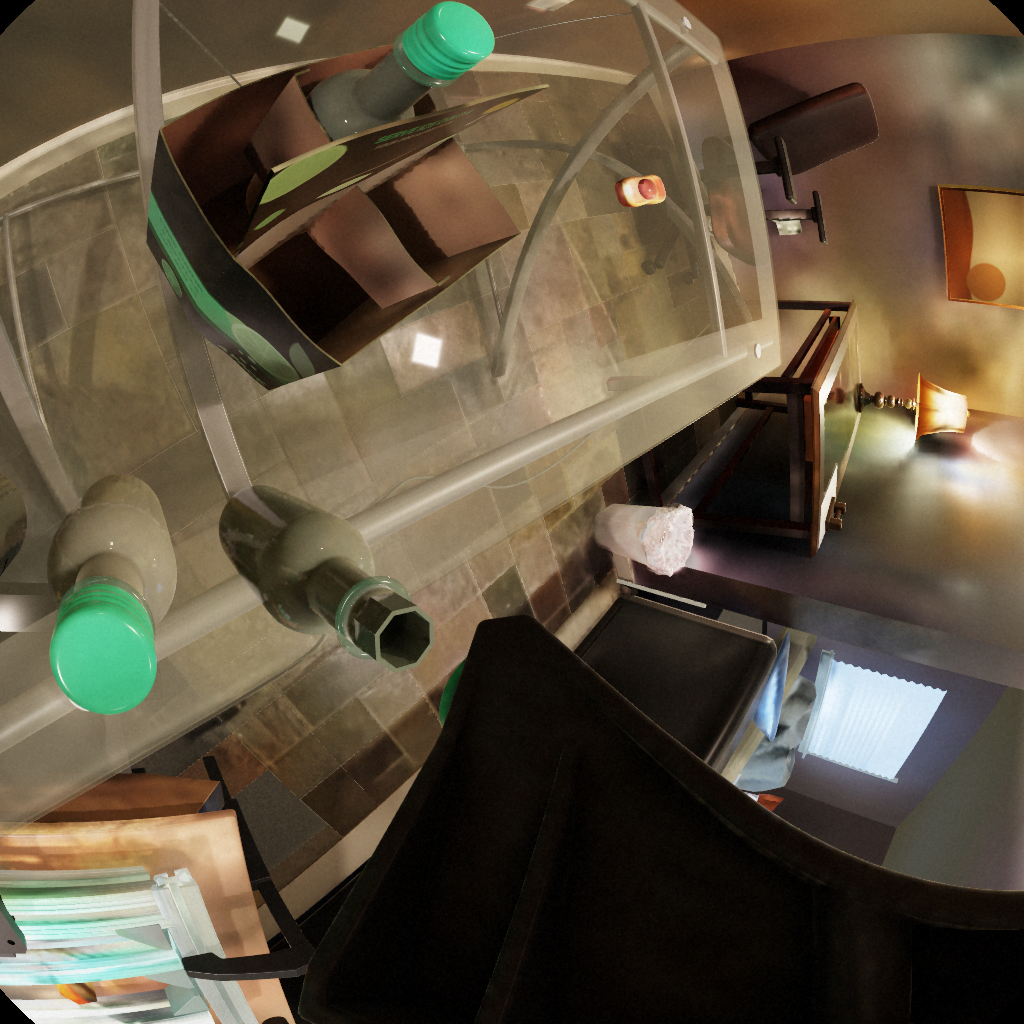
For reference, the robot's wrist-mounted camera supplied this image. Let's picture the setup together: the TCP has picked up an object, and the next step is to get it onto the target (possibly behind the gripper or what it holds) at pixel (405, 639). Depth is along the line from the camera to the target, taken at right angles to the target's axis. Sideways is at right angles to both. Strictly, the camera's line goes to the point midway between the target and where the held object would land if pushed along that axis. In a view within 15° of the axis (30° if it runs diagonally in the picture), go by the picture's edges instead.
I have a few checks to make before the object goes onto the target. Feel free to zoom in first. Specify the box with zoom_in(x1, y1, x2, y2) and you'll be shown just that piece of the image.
zoom_in(340, 550, 550, 760)
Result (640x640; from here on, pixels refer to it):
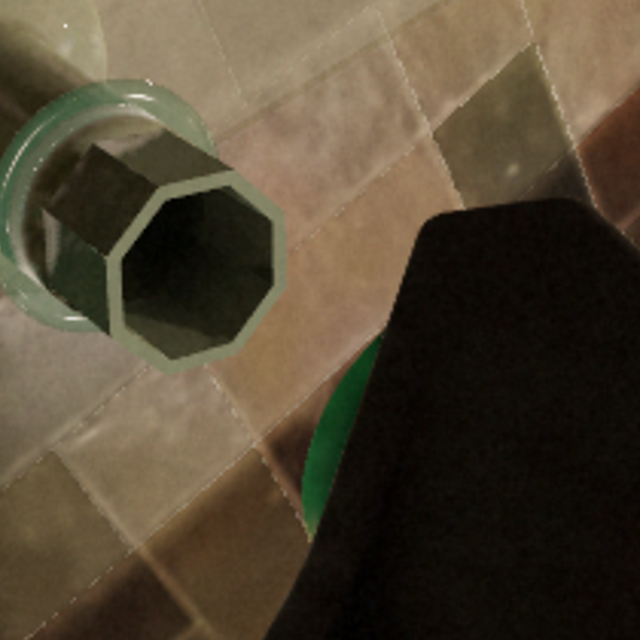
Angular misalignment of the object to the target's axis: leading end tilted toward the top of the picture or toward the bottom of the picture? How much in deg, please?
1° up
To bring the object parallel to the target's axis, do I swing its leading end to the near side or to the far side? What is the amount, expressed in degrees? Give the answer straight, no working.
1° to the far side
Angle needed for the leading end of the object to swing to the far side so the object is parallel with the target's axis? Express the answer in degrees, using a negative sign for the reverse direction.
1
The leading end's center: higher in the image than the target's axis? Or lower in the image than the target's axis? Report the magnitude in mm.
0.3 mm lower
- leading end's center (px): (439,437)
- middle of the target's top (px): (199,274)
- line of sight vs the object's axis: 52°
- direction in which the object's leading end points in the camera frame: [-0.69, -0.19, 0.70]
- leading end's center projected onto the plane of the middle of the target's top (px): (198,276)
